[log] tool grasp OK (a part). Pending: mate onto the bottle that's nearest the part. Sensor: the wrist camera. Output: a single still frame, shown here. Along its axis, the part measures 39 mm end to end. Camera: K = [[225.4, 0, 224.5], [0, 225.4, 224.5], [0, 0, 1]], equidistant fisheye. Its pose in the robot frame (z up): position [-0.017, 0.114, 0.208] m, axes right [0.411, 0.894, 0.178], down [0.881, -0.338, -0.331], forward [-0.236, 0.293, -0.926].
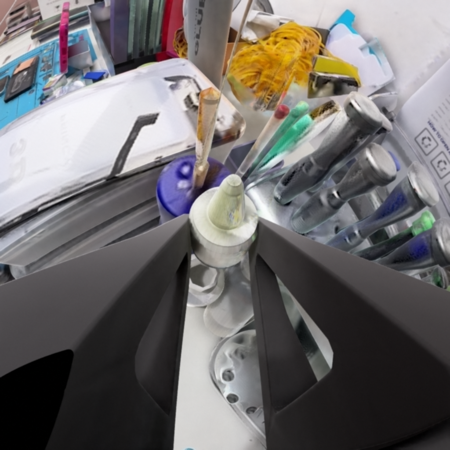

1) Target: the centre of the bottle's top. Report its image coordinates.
[202, 272]

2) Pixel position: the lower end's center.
[219, 241]

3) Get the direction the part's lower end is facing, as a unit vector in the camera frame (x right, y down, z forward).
[-0.09, 0.44, 0.89]

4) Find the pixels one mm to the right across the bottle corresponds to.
1.9

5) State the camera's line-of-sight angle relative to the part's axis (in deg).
23 deg

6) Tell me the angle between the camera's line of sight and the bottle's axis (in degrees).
9 deg

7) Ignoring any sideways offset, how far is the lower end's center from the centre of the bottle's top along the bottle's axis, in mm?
Can't tell exactly from nearly end-on: roughly 28 to 40 mm. A side view would settle it.

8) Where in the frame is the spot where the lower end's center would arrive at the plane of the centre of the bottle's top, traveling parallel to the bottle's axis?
[209, 257]

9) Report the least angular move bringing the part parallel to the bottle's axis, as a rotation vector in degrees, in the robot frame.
[-2, 8, 0]

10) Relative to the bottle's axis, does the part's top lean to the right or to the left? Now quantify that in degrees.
Left, 5 deg

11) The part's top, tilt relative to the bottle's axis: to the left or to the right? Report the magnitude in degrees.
Left, 5 deg

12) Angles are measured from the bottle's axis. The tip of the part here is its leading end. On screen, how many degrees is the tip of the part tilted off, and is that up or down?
7°, down

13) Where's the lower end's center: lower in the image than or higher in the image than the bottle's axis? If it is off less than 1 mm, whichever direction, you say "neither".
Higher

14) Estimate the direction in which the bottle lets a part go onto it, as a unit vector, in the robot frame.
[0.00, 0.00, -1.00]

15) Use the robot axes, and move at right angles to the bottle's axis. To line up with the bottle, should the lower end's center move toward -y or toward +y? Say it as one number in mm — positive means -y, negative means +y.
6.6

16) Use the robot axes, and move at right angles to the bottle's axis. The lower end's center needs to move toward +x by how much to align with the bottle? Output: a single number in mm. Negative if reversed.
6.0
